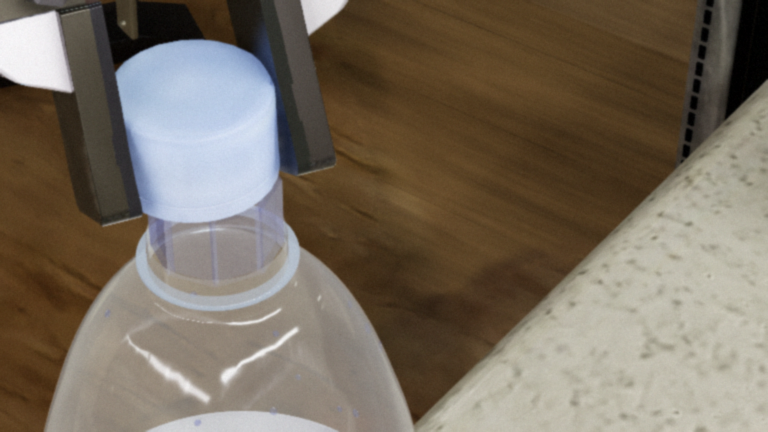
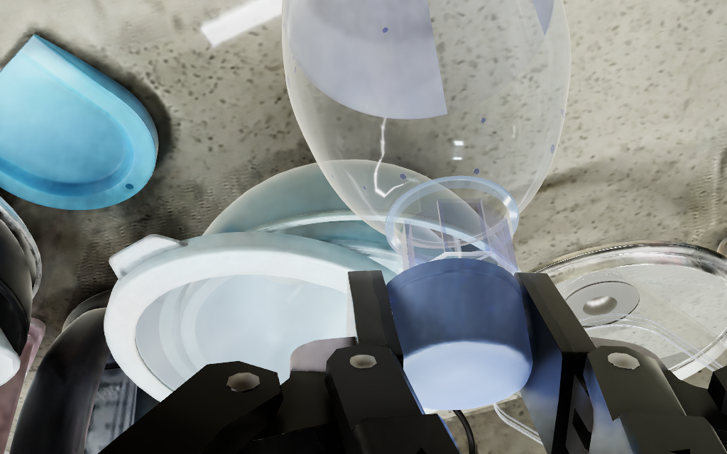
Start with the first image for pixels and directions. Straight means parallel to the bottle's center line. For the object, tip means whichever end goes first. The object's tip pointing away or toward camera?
away
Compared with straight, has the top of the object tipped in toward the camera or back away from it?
It has tipped 2.0 degrees in toward the camera.
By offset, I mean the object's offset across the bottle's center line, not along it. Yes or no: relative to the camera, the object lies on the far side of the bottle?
No
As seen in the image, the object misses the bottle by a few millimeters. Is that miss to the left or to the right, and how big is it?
To the left, 3.0 mm
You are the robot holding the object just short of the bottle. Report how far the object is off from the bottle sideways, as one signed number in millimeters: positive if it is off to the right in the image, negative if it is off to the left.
-3.0 mm
